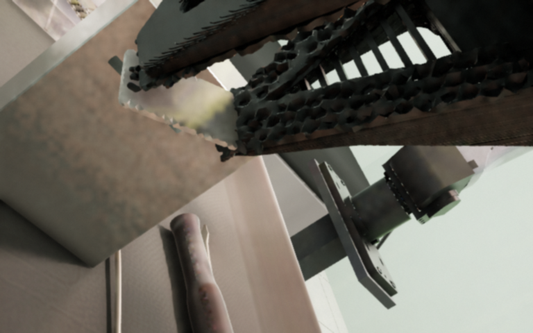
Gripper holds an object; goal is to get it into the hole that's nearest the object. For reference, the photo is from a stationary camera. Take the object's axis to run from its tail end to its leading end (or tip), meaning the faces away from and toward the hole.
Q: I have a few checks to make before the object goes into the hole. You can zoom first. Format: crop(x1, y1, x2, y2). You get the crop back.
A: crop(40, 0, 280, 240)
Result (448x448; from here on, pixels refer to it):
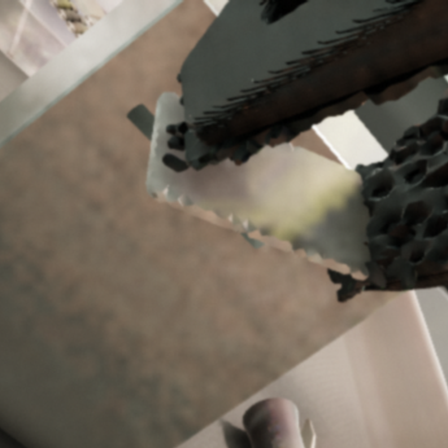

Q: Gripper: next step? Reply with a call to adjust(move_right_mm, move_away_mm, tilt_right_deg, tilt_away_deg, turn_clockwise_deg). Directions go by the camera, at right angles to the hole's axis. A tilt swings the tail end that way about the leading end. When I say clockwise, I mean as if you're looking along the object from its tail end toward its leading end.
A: adjust(-9.0, 22.4, -2, -16, 22)

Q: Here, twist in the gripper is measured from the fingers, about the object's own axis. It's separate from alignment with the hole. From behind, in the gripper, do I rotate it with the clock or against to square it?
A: with

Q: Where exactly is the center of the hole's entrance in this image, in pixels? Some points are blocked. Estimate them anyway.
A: [201, 179]

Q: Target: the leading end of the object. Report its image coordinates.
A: [266, 135]

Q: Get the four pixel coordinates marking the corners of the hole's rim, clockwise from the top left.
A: [124, 114], [140, 101], [272, 239], [256, 250]

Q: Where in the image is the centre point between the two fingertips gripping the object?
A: [261, 191]

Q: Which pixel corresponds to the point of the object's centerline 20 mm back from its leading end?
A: [269, 242]

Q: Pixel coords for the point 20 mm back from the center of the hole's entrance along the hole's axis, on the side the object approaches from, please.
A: [195, 236]

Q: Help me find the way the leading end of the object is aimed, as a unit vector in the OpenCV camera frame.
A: [-0.11, -0.74, 0.66]

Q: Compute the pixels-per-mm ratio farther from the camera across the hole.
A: 5.4

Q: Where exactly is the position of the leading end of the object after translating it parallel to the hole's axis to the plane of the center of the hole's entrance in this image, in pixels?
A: [266, 55]
